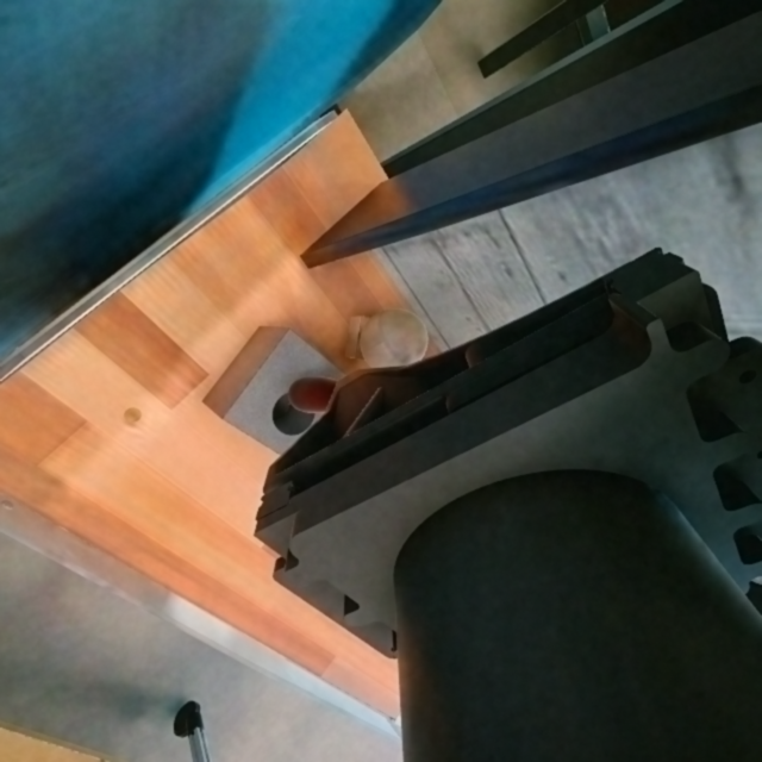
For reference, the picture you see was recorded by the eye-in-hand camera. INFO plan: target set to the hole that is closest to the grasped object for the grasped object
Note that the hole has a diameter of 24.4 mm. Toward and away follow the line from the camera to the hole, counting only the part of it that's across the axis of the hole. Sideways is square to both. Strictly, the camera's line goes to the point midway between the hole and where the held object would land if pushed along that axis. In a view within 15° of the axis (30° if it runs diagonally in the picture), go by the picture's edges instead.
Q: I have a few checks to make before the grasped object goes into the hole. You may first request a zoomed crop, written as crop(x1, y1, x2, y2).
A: crop(240, 310, 370, 440)
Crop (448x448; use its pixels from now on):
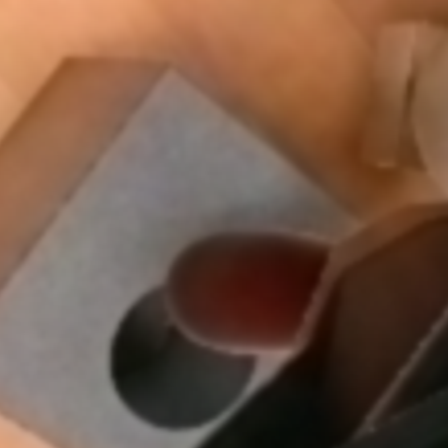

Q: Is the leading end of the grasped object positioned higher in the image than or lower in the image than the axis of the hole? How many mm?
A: 11.0 mm higher

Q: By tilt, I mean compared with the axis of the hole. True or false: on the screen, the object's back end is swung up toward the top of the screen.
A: True

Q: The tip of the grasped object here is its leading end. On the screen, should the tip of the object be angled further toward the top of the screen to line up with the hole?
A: Yes
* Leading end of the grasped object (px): [212, 290]
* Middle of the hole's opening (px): [185, 354]
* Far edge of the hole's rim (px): [250, 382]
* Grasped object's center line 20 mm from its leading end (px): [275, 291]
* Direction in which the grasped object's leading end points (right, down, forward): [-0.60, 0.01, 0.80]
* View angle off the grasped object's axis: 26.5°
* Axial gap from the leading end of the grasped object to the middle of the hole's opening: 1.6 mm
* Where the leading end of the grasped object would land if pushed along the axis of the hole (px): [208, 288]
